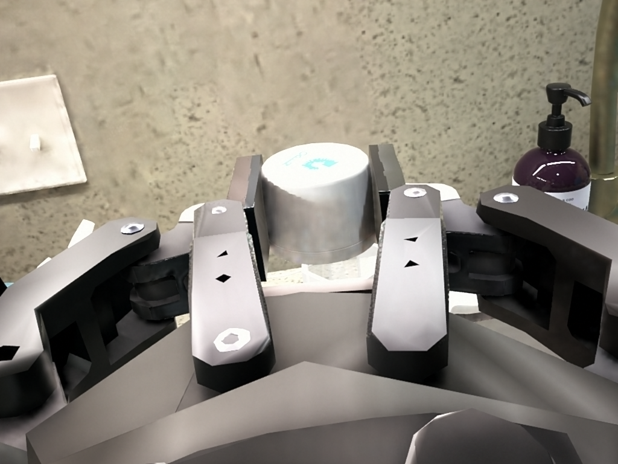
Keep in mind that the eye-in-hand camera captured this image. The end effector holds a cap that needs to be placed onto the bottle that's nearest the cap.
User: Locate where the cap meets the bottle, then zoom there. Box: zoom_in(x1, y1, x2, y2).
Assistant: zoom_in(260, 130, 450, 320)
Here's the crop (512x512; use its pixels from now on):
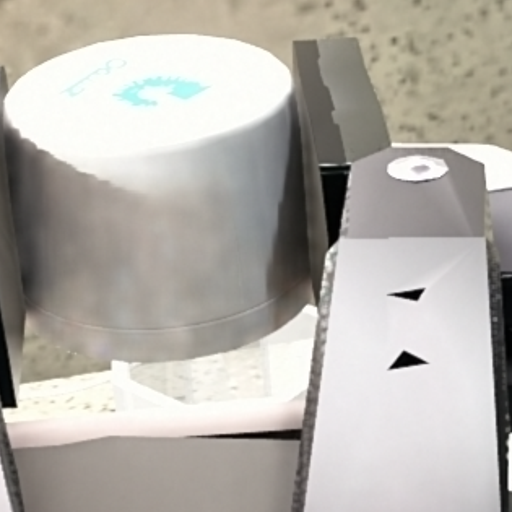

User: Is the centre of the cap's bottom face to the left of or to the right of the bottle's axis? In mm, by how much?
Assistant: left, 6 mm

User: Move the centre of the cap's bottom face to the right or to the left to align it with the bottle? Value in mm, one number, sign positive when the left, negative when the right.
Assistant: -6

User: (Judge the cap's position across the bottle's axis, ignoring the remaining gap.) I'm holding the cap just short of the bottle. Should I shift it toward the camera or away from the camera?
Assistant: I should shift it away from the camera.

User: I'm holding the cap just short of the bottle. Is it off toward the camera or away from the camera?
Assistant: It's off toward the camera.
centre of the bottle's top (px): (225, 347)
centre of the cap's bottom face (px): (166, 285)
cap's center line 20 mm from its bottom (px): (149, 114)
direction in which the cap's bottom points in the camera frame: [0.10, 0.87, 0.48]
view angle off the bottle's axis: 59 degrees
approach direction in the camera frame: [0.10, 0.88, 0.47]
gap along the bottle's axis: 10 mm
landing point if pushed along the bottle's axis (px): (174, 361)
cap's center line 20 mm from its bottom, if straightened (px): (148, 114)
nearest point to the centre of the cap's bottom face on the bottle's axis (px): (218, 271)
